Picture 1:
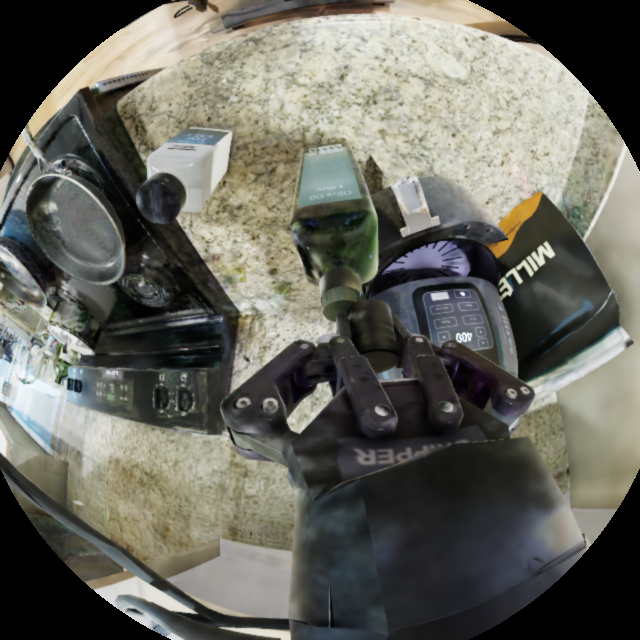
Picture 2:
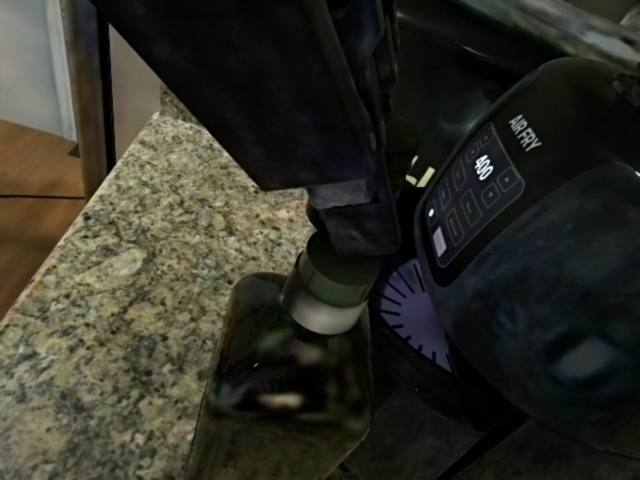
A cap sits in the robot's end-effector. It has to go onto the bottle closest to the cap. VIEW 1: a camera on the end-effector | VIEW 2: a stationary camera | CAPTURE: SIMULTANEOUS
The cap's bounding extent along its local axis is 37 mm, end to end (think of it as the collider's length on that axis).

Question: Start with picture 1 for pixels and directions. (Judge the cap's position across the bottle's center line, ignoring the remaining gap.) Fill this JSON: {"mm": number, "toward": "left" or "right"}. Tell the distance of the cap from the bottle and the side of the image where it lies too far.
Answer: {"mm": 17, "toward": "right"}

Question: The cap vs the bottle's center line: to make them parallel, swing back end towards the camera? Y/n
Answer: no

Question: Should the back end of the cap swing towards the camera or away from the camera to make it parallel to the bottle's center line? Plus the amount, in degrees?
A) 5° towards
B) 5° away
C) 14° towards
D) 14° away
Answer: B

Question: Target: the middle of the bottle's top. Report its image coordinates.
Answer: (342, 312)

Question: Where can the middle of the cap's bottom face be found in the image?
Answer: (368, 314)

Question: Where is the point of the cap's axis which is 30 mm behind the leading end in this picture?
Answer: (373, 352)

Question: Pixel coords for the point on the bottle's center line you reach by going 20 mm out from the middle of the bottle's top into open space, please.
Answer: (344, 337)

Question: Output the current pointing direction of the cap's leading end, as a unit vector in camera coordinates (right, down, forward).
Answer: [0.02, -0.79, 0.61]

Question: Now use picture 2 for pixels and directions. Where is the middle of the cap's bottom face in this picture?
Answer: (345, 214)

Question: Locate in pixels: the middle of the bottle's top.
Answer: (343, 255)

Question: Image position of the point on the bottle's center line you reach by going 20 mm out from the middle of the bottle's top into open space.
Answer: (364, 214)

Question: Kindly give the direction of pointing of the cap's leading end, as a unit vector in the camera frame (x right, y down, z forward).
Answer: [-0.20, 0.70, 0.69]

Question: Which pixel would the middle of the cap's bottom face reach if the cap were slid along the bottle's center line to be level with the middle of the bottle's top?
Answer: (342, 222)

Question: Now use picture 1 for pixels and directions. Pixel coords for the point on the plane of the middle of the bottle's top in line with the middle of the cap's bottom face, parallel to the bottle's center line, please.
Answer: (367, 308)

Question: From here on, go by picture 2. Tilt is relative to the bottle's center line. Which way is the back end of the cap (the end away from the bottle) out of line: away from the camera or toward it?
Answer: Toward it
